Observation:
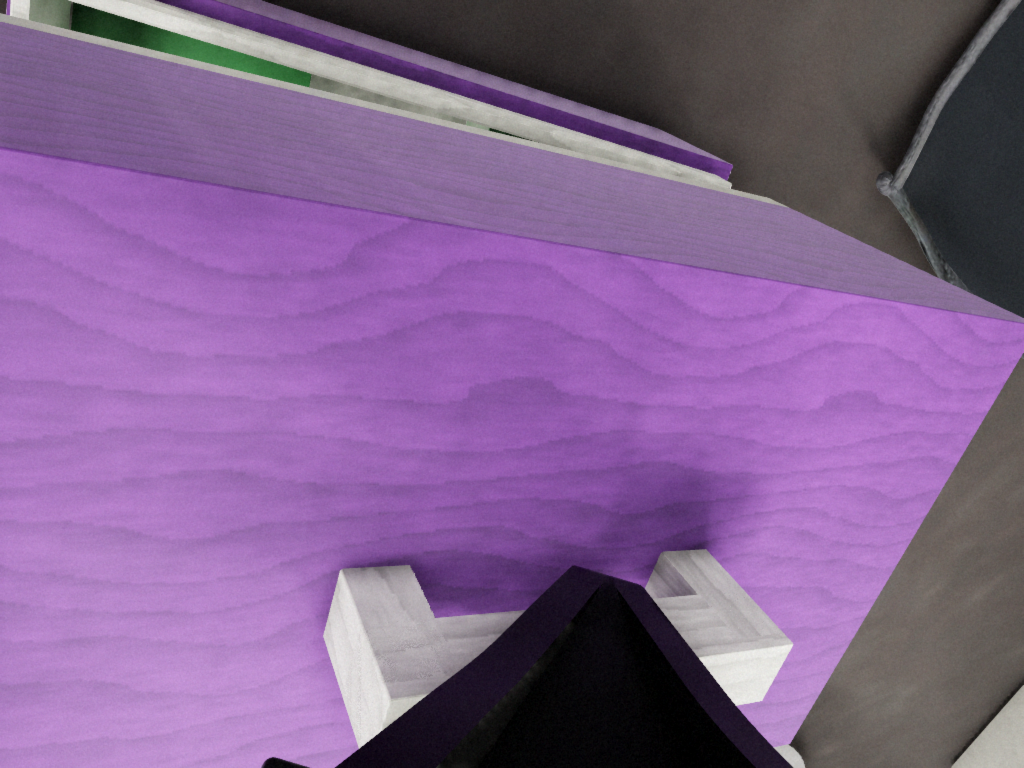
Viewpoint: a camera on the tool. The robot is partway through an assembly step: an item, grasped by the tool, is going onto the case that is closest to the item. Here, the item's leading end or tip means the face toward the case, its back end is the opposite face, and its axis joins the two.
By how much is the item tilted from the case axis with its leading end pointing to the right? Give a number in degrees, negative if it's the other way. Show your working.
Leading end at (391, 362)
50 mm back along its center line: (474, 493)
If it were straight, that would be at (409, 485)
The difference has a component of 64.2 px to the right
At about 5.79 px/mm, that's 64.2 / 5.79 = 11.1 mm
Its back end leans asin(11.1 / 50) = 13° that way, so its leading end points to the left
Final answer: -13

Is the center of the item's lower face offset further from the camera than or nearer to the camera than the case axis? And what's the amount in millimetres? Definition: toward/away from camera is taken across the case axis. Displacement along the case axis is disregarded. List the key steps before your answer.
Leading end at (391, 362), case at (370, 289)
Gap along the axis ≈ 29.6 mm
Pushed straight on, it lands at (384, 313)
Its miss has a component of 25.4 px further from the camera
Scale that way ≈ 3.72 px/mm
Offset = 25.4 / 3.72 = 6.8 mm
Final answer: 6.8 mm further

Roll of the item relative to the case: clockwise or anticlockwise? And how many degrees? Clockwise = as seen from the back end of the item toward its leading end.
1° anticlockwise

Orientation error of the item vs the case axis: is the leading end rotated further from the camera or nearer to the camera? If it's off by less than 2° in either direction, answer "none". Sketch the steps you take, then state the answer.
Leading end at (391, 362)
50 mm back along its center line: (474, 493)
If it were straight, that would be at (409, 485)
The difference has a component of 22.4 px further from the camera
At about 4.8 px/mm, that's 22.4 / 4.8 = 4.7 mm
Its back end leans asin(4.7 / 50) = 5° that way, so its leading end points nearer to the camera
Final answer: nearer

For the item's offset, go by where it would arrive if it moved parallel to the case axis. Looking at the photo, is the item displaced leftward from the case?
No

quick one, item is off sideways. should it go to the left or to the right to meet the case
to the left

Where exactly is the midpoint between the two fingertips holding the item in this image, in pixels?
(576, 619)

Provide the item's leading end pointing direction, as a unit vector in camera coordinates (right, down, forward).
[-0.41, -0.48, 0.77]

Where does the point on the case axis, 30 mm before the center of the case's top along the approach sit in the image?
(375, 336)

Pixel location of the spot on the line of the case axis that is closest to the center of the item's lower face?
(375, 335)
